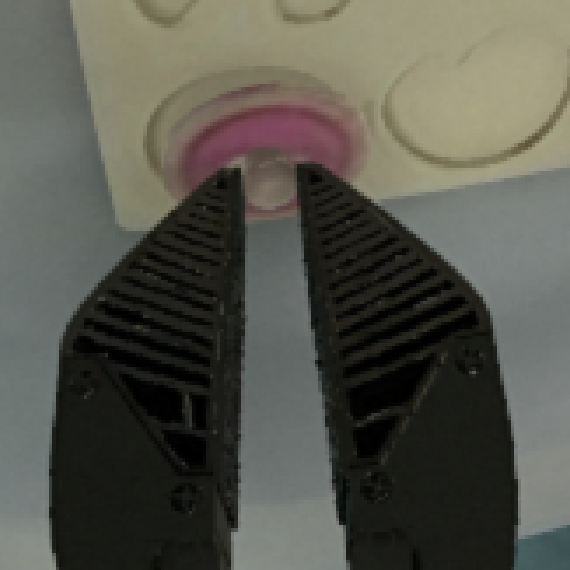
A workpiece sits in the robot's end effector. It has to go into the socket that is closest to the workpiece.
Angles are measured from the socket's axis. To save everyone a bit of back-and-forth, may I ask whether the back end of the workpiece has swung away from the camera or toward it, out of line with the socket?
Away
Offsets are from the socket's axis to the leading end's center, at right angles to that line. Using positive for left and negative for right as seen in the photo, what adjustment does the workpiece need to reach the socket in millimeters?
+3.3 mm
